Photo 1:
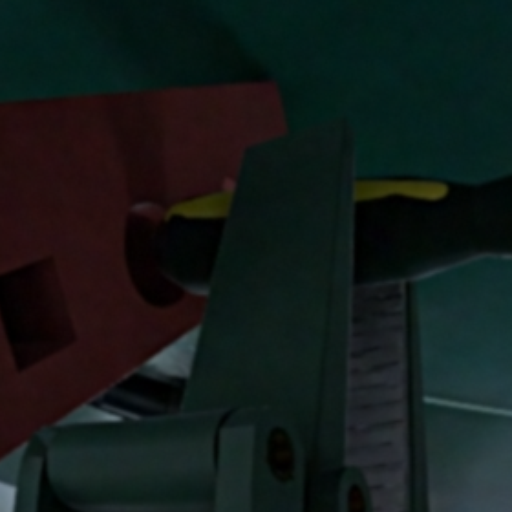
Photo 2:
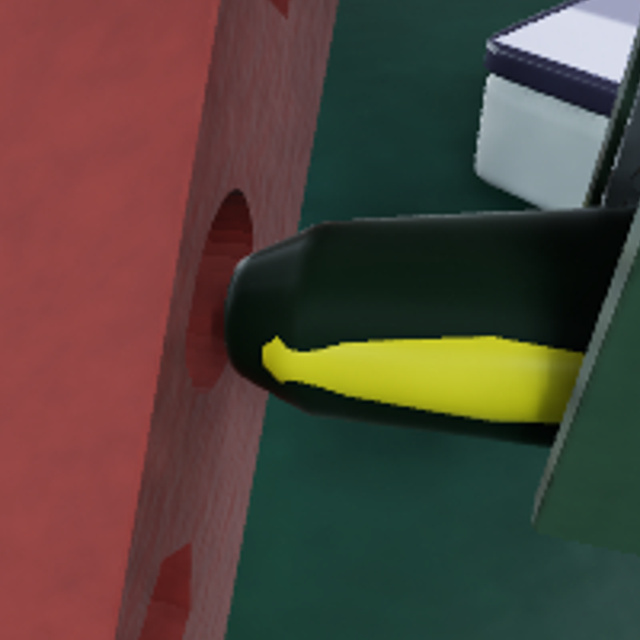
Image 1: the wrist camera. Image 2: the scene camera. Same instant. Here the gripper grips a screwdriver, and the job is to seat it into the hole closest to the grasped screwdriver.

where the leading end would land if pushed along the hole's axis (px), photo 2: (220, 314)
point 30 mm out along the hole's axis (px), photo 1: (267, 238)
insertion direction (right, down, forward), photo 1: [-0.92, 0.21, 0.33]
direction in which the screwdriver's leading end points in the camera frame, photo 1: [-0.90, 0.14, 0.42]
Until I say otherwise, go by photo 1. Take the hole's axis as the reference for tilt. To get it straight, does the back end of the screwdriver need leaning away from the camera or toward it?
Away from the camera
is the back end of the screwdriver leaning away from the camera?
no
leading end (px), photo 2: (229, 315)
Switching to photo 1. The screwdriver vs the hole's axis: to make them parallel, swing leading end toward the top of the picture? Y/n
no
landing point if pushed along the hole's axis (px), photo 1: (161, 247)
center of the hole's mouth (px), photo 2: (221, 293)
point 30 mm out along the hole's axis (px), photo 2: (521, 330)
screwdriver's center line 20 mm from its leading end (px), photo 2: (420, 323)
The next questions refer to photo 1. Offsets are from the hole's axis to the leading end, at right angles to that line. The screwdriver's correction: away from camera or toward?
Toward the camera.
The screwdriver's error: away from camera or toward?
Away from the camera.
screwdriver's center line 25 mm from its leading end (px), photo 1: (251, 241)
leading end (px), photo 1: (165, 247)
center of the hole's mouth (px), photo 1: (157, 255)
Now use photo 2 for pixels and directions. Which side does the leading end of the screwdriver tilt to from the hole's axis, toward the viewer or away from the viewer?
away
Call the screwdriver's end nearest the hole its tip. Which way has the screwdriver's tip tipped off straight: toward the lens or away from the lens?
Away from the lens, by 4°.
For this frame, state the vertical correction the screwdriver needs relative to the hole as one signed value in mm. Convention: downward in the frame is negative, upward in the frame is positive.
+2.5 mm
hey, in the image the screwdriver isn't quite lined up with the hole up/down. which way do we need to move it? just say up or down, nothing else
up
